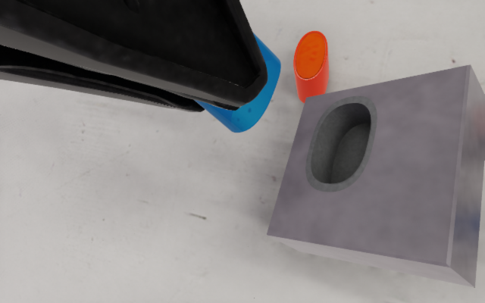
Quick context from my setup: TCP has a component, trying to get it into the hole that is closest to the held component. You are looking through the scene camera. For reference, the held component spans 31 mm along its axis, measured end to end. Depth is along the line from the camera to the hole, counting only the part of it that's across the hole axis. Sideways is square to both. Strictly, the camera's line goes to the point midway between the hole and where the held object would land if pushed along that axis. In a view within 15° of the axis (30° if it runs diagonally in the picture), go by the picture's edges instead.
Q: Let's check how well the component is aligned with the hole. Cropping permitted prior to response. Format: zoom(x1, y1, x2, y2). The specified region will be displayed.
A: zoom(180, 20, 400, 240)
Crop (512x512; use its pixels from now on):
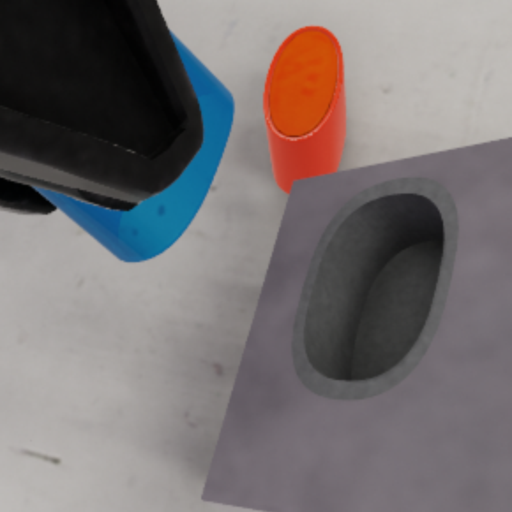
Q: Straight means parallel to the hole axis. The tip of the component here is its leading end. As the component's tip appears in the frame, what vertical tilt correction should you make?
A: Tip tilted up
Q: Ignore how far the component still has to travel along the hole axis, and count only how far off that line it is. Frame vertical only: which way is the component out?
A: Toward the bottom
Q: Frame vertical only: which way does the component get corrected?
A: Toward the top
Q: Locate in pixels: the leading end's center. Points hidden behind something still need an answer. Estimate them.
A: (173, 172)
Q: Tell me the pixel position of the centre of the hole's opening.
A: (371, 283)
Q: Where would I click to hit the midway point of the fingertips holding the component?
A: (67, 216)
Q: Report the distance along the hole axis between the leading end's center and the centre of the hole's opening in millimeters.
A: 41 mm
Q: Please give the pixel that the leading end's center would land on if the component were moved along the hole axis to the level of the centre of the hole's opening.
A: (342, 315)
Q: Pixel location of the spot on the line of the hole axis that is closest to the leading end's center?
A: (207, 131)
